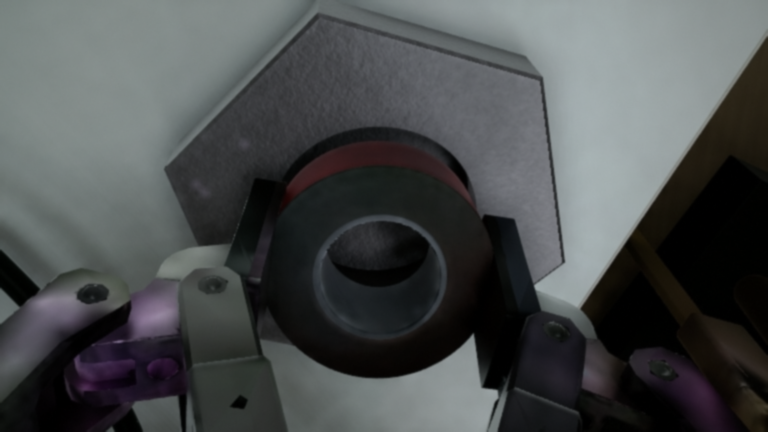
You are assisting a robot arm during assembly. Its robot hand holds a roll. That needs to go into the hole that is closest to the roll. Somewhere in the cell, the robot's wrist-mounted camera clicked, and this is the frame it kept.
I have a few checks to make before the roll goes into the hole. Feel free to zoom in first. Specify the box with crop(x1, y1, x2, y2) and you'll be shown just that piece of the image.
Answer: crop(250, 30, 600, 380)
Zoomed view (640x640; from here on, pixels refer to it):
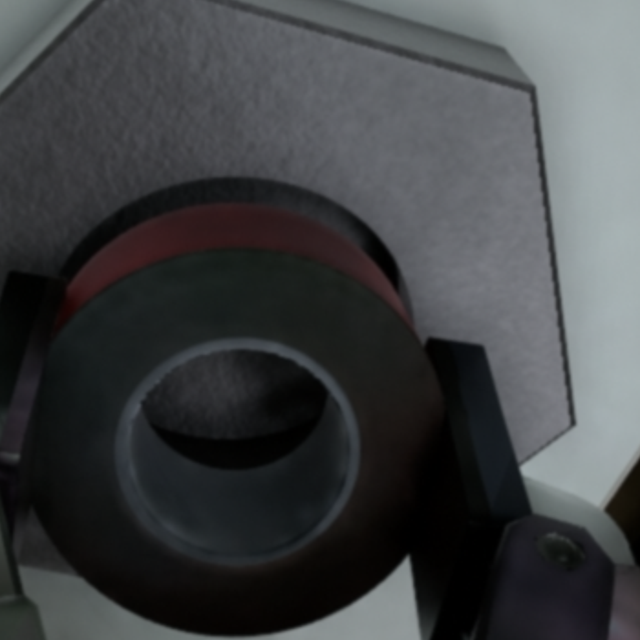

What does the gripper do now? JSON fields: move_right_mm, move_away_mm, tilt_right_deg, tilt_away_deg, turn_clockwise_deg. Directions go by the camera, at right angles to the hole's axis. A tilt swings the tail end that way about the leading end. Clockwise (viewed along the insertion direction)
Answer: {"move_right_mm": 0.4, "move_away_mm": 0.2, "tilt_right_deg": 0, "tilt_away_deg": 11, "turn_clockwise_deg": 0}

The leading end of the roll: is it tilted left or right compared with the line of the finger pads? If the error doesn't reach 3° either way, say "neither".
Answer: neither
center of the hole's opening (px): [230, 346]
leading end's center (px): [231, 382]
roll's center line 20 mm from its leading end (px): [235, 440]
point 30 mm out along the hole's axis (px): [241, 466]
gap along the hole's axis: 10 mm
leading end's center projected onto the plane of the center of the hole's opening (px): [228, 345]
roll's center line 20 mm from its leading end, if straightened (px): [237, 466]
